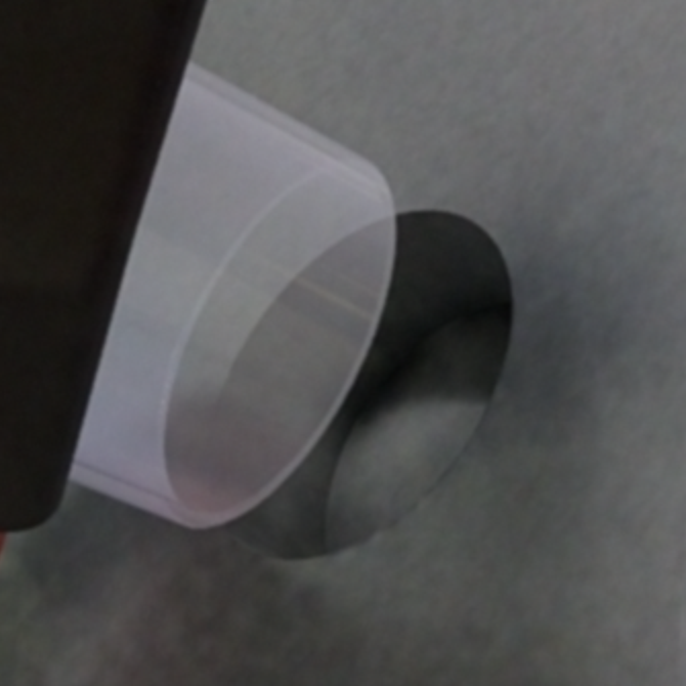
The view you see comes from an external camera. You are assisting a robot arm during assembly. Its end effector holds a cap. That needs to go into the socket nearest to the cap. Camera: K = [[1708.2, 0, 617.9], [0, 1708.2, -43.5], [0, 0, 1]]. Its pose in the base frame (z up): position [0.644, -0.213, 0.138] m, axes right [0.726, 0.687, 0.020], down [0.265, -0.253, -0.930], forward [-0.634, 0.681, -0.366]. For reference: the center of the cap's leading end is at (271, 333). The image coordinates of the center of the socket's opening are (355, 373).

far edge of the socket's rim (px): (267, 308)
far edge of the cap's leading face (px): (210, 280)
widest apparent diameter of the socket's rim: 398 px
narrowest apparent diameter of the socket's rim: 240 px
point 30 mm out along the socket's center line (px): (31, 127)
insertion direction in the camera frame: [0.53, 0.61, 0.58]
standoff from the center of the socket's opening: 8.4 mm
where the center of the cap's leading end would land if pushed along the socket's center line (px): (353, 394)

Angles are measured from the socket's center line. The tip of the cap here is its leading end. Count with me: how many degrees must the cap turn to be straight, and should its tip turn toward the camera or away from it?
9.0 degrees, away from the camera.

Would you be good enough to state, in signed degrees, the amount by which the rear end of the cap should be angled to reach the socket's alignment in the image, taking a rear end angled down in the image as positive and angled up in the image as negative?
-9.8°

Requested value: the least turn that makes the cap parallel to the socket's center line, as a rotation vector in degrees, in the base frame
[-9, 8, 4]

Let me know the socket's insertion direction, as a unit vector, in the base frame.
[0.18, 0.61, -0.77]

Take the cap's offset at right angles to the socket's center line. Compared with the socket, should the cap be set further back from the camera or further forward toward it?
Further back

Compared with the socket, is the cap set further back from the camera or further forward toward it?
Further forward

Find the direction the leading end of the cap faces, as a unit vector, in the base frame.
[0.33, 0.70, -0.63]
